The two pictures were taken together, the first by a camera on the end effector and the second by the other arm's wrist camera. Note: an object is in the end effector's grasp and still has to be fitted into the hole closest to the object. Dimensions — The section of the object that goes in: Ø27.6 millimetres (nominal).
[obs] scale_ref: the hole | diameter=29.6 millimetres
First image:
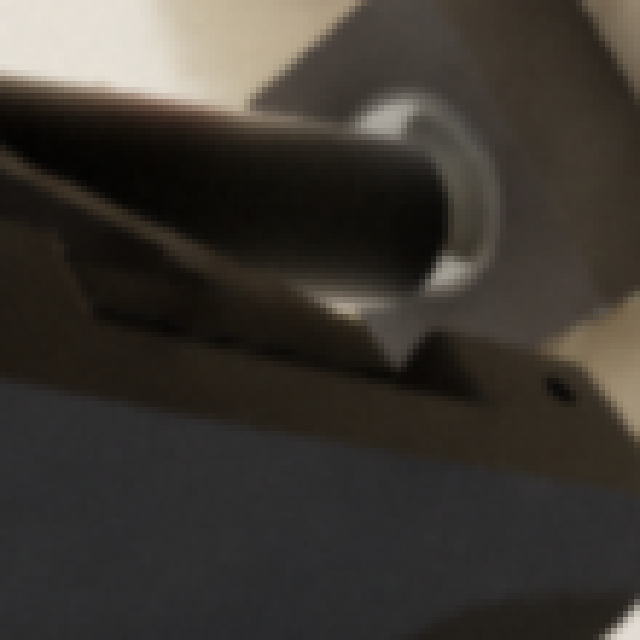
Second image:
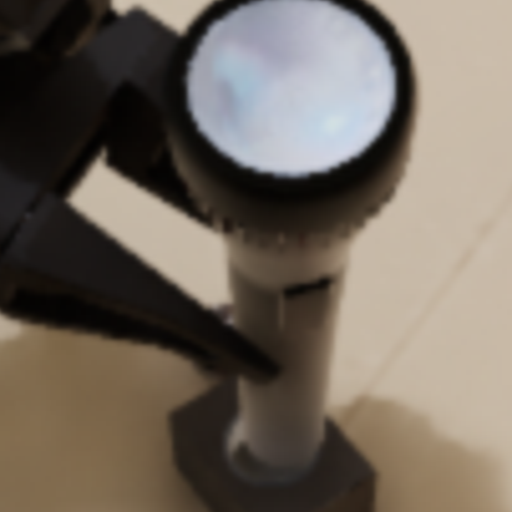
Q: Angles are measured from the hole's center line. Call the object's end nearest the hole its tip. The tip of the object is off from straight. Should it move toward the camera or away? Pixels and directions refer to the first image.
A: toward
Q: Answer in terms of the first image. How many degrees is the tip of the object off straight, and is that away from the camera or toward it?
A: 6°, away from the camera
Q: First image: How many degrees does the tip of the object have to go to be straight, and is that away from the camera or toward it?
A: 6°, toward the camera
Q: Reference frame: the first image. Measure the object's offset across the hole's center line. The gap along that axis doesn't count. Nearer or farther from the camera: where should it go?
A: nearer
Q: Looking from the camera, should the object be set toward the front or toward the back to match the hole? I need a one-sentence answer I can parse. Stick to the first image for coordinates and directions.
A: It should be set toward the front.
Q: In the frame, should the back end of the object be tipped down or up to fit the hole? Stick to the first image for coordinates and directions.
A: down
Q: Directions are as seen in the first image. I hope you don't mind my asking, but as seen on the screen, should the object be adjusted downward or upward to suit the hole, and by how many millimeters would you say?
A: Upward, 2.2 mm
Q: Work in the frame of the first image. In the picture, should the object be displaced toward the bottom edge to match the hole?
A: No
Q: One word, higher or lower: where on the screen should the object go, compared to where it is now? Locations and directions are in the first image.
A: higher
